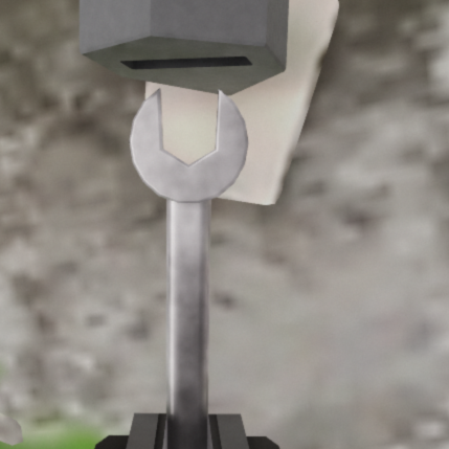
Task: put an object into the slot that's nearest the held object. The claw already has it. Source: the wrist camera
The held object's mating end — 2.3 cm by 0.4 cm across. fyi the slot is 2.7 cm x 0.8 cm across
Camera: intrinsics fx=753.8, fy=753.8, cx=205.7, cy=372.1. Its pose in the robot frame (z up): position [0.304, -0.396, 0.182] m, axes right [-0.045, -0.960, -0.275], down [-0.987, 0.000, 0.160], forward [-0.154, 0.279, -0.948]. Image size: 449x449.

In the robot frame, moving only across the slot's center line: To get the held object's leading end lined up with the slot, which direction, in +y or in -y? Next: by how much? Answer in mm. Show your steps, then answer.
Move right ≈ -0.8 mm, along [-0.07, -0.95, -0.30]
Move away from the camera ≈ 13.9 mm, along [0.02, 0.30, -0.95]
y: -0.8 × -0.95 + 13.9 × 0.3 = 4.9 mm
So: +y, 4.9 mm
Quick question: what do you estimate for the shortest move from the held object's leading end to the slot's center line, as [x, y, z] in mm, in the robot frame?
[0.4, 4.9, -13.0]
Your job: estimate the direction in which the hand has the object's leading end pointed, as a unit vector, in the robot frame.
[1.00, -0.07, 0.04]
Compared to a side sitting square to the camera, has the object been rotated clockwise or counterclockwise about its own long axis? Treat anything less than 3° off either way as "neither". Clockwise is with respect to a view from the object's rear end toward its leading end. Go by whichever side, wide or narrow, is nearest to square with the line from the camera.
neither
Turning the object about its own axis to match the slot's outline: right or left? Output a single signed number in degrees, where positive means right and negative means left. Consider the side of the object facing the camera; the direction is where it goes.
-16
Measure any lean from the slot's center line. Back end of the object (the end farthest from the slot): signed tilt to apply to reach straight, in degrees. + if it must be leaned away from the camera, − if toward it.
-2°
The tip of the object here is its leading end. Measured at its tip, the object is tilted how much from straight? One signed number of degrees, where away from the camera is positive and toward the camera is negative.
-2°
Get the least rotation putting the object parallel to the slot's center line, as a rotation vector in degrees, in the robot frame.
[0, 2, 0]
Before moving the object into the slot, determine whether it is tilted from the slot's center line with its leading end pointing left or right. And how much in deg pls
Left, 1°
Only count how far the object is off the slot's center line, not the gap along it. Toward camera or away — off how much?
13.9 mm toward the camera.
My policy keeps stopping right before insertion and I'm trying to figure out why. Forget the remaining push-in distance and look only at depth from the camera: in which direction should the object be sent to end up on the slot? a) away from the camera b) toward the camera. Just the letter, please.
a
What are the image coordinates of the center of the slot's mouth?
[186, 63]
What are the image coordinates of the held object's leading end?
[189, 89]
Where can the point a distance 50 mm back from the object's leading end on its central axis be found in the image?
[187, 346]
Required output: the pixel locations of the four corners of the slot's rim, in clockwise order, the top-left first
[118, 61], [245, 56], [253, 65], [132, 69]
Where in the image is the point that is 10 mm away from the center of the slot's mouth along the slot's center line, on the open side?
[185, 113]
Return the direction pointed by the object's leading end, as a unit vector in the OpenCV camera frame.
[0.01, -0.98, -0.21]
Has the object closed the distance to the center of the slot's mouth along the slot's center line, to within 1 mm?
No
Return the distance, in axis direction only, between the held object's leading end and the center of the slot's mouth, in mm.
7.7 mm
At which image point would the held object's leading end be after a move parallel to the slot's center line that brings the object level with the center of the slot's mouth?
[190, 46]
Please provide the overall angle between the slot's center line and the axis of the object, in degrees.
2°
